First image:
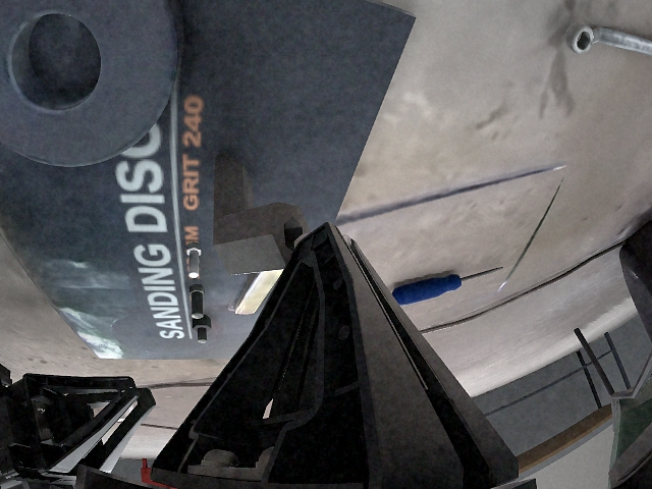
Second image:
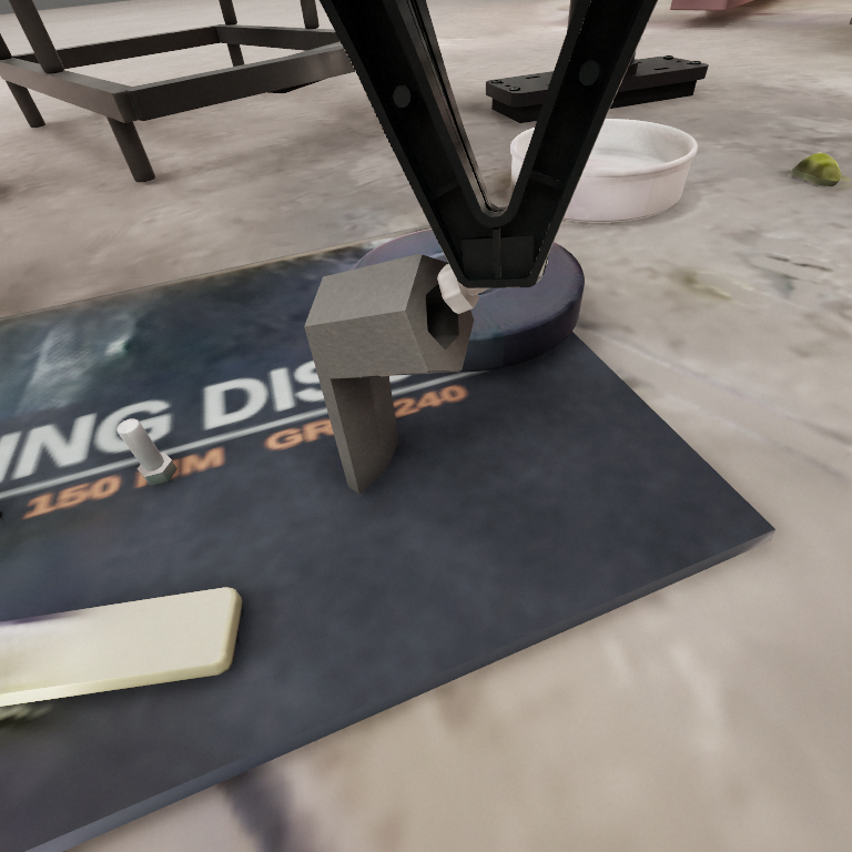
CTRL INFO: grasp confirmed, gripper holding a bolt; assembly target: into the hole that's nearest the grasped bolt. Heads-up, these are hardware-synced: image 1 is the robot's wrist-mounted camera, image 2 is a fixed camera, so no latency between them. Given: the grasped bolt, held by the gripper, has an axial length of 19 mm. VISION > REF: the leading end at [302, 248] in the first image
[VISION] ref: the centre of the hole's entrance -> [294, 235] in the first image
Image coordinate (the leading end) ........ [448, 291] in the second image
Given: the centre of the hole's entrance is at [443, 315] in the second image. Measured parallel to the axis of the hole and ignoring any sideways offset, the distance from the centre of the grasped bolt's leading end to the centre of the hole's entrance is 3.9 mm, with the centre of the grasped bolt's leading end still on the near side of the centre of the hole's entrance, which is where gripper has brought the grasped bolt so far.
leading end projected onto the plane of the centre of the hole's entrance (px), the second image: [432, 294]
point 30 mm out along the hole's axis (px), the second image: [591, 294]

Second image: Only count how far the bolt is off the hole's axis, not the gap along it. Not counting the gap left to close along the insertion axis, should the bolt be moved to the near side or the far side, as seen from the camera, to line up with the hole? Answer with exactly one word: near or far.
far

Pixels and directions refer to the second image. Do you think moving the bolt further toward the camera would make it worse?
Yes

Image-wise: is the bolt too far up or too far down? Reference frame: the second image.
Too far up
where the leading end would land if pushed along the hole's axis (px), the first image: [293, 250]
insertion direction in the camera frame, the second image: [-0.82, -0.01, 0.57]

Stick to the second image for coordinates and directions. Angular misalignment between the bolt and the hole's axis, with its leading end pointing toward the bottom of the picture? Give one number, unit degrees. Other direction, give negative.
12.3

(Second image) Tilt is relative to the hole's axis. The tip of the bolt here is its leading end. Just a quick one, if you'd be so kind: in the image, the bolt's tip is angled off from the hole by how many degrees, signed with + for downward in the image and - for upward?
+12.3°

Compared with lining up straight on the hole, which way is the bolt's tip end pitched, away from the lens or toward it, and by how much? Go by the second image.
Toward the lens, 8.3°

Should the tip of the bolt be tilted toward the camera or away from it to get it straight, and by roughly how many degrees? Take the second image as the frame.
Away from the camera, 8.3°
